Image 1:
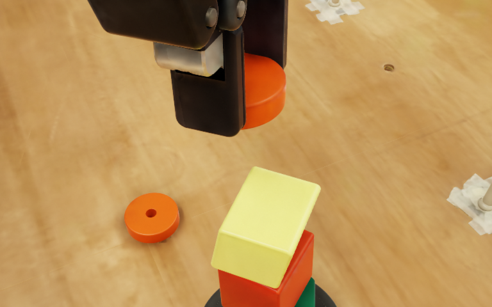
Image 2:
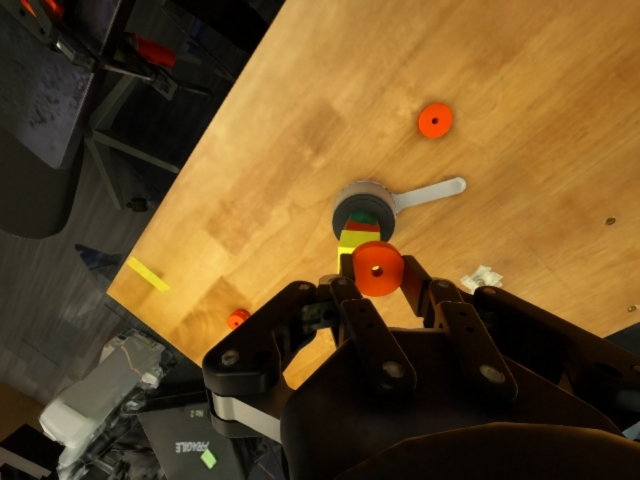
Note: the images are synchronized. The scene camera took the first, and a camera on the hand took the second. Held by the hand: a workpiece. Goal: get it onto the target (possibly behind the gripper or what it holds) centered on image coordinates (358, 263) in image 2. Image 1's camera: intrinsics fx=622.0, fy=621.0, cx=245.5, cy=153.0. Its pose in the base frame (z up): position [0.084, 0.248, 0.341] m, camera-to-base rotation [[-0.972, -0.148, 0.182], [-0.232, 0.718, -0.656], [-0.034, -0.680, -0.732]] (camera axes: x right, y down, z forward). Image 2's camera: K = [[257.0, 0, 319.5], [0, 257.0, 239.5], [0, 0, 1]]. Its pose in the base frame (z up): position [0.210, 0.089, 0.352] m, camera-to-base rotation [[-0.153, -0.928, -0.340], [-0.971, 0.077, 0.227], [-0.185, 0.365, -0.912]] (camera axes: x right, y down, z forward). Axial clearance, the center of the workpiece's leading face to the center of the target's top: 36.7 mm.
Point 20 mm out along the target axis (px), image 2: (356, 275)
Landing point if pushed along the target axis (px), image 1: (237, 170)
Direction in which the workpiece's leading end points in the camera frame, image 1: [0.00, 0.78, 0.63]
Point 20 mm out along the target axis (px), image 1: (270, 170)
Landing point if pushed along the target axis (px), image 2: (374, 244)
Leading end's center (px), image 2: (374, 265)
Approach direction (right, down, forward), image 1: [0.03, 0.68, 0.73]

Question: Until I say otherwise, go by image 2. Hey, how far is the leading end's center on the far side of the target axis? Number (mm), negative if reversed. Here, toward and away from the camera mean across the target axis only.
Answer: -18.0

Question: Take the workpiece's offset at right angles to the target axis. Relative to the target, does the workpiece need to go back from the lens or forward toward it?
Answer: Back from the lens, 18.0 mm.
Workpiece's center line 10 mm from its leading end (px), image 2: (377, 272)

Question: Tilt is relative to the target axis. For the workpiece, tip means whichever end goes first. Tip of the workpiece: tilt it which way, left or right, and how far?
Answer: 8° to the right

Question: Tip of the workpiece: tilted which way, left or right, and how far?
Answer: 8° to the left

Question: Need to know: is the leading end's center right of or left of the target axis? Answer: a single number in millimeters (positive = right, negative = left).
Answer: 12.1

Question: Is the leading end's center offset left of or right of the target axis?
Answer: Right
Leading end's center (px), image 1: (233, 101)

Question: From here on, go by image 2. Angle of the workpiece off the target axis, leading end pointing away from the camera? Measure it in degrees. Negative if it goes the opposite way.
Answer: 1
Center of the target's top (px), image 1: (270, 206)

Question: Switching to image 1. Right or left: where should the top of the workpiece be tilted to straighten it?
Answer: left

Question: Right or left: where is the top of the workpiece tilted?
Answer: right
